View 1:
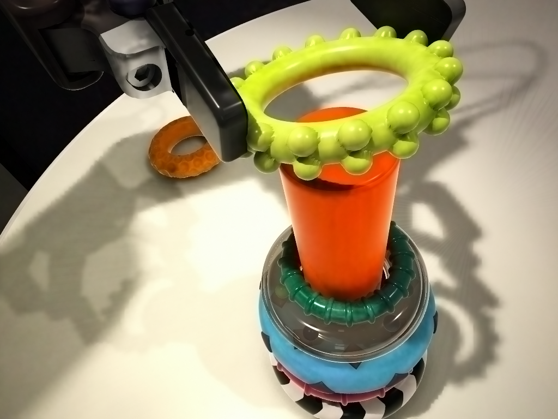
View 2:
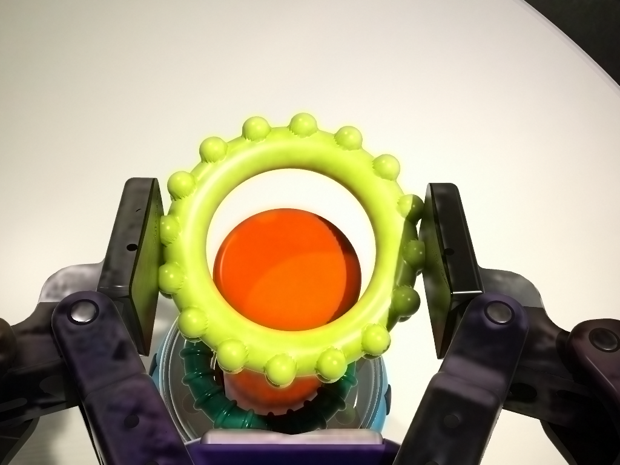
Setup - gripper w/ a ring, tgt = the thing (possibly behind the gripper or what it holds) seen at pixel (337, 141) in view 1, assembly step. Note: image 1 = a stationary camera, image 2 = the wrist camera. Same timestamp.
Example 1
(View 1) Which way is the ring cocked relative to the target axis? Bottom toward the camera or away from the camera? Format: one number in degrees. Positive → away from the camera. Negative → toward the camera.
-11
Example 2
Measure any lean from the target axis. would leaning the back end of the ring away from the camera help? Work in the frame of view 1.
no
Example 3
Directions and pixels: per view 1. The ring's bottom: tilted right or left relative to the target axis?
right
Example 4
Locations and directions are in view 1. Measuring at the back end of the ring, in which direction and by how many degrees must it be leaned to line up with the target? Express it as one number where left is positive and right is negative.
-5°
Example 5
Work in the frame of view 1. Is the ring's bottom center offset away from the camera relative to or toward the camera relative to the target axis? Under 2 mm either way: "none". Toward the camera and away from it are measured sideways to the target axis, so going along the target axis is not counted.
none
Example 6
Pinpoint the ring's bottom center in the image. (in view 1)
[335, 115]
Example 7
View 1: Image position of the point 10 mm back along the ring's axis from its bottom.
[331, 84]
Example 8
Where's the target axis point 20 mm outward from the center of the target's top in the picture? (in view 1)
[335, 88]
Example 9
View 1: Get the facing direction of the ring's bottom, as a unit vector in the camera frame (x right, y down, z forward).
[0.22, 0.74, 0.64]
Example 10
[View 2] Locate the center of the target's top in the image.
[288, 269]
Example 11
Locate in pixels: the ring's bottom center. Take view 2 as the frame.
[290, 254]
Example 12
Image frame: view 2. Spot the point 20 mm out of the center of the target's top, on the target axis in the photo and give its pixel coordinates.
[293, 236]
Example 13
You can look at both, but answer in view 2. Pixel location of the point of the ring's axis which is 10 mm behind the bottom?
[291, 245]
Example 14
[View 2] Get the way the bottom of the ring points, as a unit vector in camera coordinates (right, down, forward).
[-0.05, 0.26, 0.97]
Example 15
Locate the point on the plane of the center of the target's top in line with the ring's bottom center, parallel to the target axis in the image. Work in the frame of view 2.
[288, 270]
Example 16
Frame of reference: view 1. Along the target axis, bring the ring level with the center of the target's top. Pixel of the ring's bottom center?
[336, 140]
